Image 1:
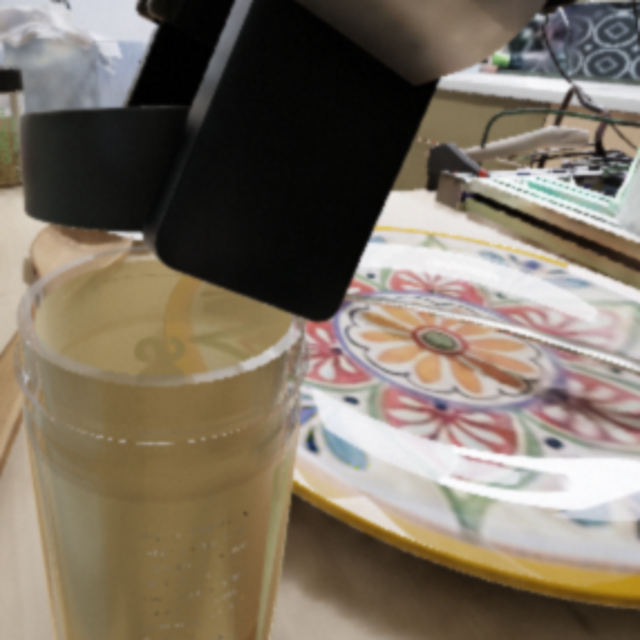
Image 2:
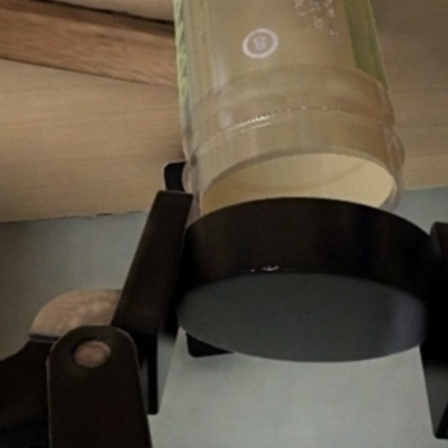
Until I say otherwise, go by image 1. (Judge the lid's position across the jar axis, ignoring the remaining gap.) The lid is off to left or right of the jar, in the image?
Right
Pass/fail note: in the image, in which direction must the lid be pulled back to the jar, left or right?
Left
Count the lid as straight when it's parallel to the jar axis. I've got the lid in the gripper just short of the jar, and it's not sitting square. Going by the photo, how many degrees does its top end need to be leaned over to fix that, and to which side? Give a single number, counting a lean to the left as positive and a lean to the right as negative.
-2°
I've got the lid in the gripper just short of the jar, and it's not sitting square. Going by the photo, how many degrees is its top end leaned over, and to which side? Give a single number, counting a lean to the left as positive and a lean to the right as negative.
2°
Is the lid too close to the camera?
No.
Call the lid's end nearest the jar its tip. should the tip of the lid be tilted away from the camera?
yes
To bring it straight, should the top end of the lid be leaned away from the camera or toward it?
Lean it 10 degrees toward the camera.
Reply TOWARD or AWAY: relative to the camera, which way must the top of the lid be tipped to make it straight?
TOWARD
